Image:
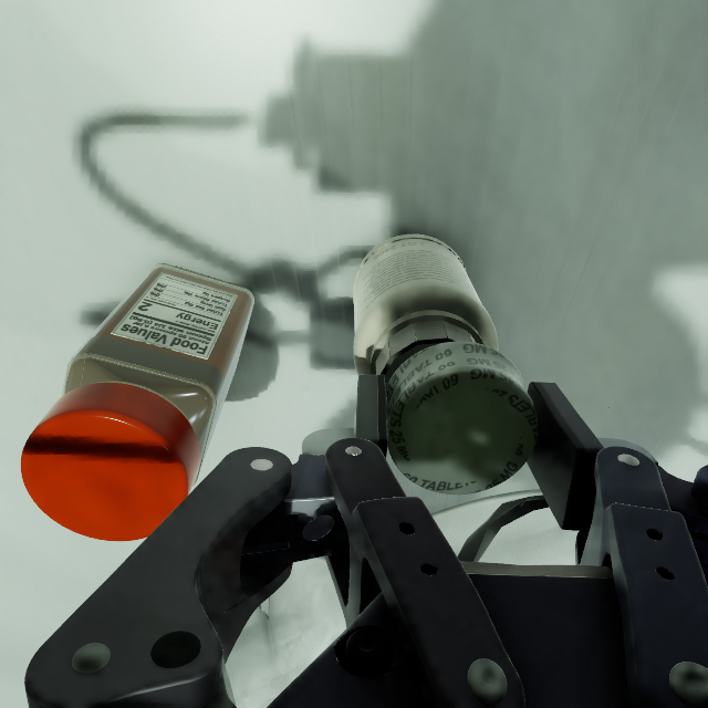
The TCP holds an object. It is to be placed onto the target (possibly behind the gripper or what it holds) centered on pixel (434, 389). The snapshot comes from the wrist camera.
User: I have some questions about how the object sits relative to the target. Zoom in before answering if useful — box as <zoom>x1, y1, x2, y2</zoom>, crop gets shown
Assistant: <zoom>330, 270, 600, 540</zoom>
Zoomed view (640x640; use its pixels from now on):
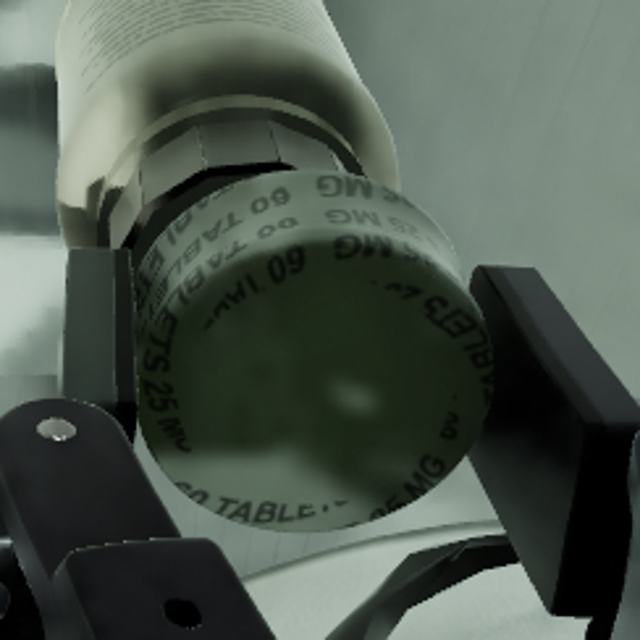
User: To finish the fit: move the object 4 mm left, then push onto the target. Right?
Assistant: Yes. It's already straight, so go ahead.
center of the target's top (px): (248, 283)
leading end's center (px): (295, 321)
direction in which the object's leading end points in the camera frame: [0.00, -0.46, 0.89]
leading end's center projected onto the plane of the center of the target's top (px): (282, 276)
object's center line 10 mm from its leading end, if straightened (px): (309, 369)
